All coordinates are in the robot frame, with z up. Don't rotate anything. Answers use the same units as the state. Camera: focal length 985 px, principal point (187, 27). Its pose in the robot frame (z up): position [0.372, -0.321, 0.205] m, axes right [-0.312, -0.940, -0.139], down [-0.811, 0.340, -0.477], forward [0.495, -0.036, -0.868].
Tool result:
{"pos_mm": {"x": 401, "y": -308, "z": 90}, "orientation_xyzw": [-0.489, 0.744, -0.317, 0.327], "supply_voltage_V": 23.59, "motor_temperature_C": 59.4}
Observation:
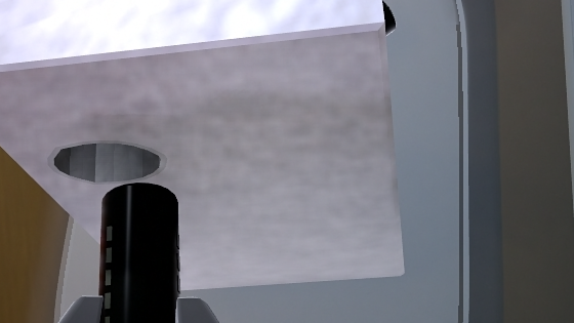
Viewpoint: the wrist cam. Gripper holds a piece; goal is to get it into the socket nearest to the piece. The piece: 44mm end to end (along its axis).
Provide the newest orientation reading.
[-0.489, 0.744, -0.317, 0.327]
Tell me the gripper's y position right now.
-308 mm
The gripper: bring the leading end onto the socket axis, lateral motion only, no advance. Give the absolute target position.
{"x": 403, "y": -303, "z": 86}
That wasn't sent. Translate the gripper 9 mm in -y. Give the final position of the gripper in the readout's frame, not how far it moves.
{"x": 401, "y": -317, "z": 90}
